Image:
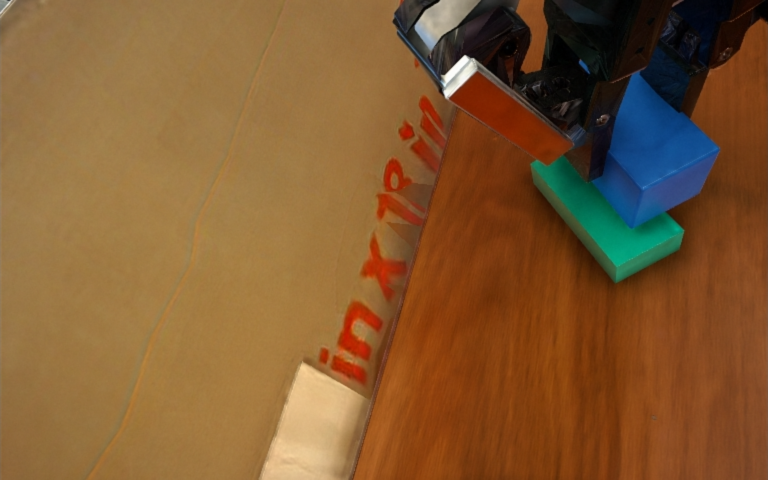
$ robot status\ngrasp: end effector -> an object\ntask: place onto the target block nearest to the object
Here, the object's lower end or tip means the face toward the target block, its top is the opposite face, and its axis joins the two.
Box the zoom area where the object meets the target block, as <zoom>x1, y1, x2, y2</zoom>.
<zoom>408, 0, 768, 360</zoom>
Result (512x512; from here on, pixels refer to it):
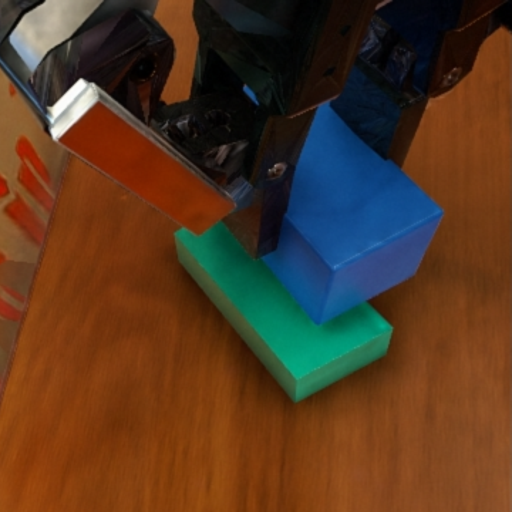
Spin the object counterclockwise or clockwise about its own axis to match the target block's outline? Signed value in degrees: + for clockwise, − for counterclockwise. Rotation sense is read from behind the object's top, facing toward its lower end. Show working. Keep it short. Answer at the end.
Across its lower end, its midline runs from (251, 247) to (343, 199)
Matched to the target block, that would run from (251, 248) to (343, 198)
So it's rolled about 1° clockwise
=> -1
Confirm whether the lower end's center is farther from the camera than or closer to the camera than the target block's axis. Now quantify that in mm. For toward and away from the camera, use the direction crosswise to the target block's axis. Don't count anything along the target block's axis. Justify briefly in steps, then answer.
Lower end at (297, 223), target block at (273, 275)
Gap along the axis ≈ 5.2 mm
Pushed straight on, it lands at (296, 234)
Its miss has a component of 41.2 px farther from the camera
Scale that way ≈ 2.85 px/mm
Offset = 41.2 / 2.85 = 14.5 mm
=> Farther, 14.5 mm
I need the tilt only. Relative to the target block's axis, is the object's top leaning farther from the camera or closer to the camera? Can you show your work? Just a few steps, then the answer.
If it were straight, the object would be seen about 38° from end-on
It's seen about 34° from end-on
Its top leans 38 - 34 = 4° closer to the camera, so its lower end points farther from the camera
=> Closer
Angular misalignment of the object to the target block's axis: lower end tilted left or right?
Left
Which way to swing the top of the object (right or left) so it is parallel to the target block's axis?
Left
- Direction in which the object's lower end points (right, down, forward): [0.27, 0.42, 0.86]
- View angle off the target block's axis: 34 degrees
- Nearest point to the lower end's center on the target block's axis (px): (274, 265)
